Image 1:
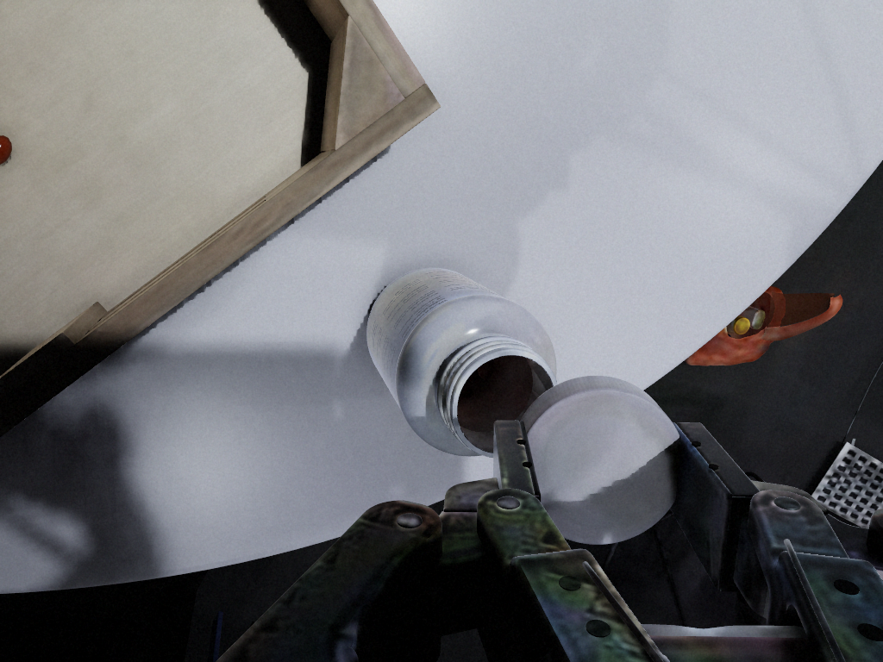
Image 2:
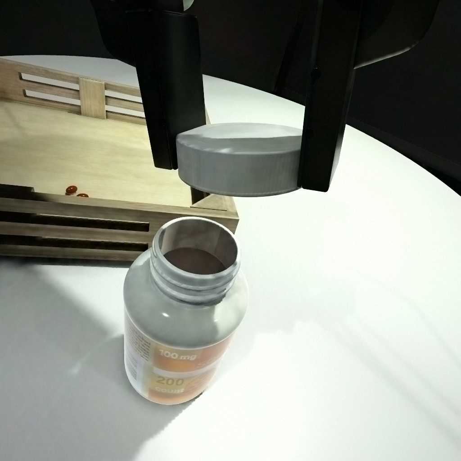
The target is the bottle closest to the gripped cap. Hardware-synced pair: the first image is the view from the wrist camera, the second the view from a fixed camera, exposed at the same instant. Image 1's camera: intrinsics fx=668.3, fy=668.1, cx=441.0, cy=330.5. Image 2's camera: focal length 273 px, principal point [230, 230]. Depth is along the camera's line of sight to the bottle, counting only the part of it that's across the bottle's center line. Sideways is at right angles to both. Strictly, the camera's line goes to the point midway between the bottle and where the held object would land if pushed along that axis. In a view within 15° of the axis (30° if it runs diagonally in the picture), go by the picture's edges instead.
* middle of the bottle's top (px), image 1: [506, 405]
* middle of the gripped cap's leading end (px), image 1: [591, 451]
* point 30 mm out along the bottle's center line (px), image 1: [548, 445]
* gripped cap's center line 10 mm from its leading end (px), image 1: [600, 468]
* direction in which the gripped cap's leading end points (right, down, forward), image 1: [0.01, -0.21, 0.98]
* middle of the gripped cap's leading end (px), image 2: [244, 170]
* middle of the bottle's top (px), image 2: [199, 243]
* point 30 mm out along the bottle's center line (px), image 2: [215, 177]
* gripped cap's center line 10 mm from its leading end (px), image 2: [246, 136]
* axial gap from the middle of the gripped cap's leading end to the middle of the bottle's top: 3.65 cm
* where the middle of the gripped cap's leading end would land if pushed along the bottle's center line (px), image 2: [219, 253]
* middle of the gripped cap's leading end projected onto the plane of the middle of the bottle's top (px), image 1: [534, 402]
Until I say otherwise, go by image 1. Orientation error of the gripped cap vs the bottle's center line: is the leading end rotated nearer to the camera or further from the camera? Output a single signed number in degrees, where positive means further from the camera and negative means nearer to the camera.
+13
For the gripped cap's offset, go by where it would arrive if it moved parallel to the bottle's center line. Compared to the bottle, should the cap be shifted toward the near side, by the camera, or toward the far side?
Toward the near side, 6.3 mm.
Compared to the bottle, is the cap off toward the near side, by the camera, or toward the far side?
Toward the far side, 6.3 mm.
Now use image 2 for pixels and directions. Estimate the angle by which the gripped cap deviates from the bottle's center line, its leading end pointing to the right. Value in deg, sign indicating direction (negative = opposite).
+15
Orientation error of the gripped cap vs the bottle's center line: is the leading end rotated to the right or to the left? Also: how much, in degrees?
right, 15°
